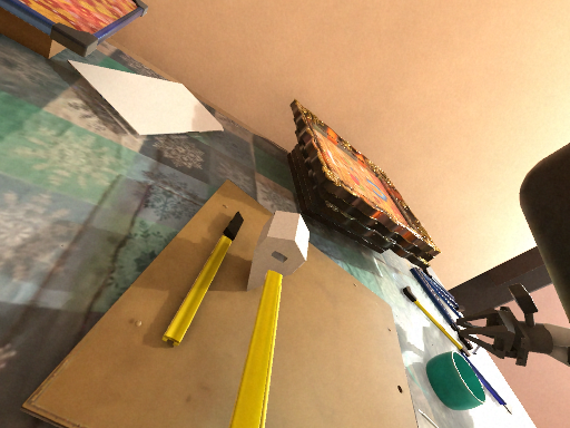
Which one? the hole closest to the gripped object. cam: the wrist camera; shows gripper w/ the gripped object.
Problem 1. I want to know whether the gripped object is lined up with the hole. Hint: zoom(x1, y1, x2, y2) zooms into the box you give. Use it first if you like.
zoom(220, 240, 340, 360)
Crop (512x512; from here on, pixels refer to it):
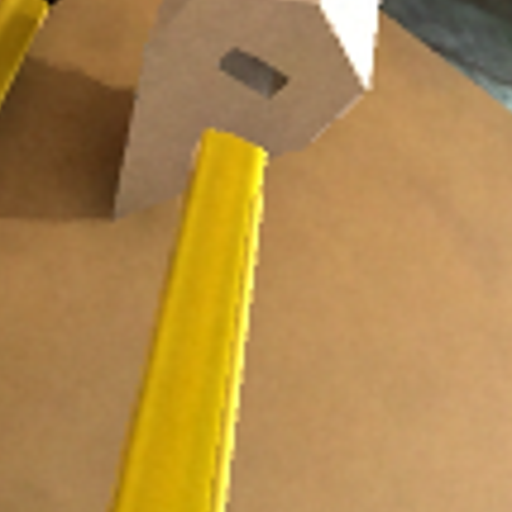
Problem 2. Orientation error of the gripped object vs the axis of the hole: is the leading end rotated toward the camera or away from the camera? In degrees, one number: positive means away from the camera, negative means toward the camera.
8
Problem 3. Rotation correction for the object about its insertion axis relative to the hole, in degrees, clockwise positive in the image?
+13
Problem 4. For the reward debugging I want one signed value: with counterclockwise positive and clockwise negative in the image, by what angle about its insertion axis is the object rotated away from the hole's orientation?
13°
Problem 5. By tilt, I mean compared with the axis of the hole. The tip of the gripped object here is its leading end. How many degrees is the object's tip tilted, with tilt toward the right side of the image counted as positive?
-2°
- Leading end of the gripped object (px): (231, 149)
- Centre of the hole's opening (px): (253, 72)
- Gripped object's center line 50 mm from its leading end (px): (192, 348)
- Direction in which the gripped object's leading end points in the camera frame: [0.08, -0.40, 0.91]
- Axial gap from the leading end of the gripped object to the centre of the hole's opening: 22.3 mm
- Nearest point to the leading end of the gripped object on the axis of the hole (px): (234, 147)
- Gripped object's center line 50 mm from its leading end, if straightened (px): (172, 376)
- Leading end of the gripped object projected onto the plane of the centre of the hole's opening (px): (250, 74)
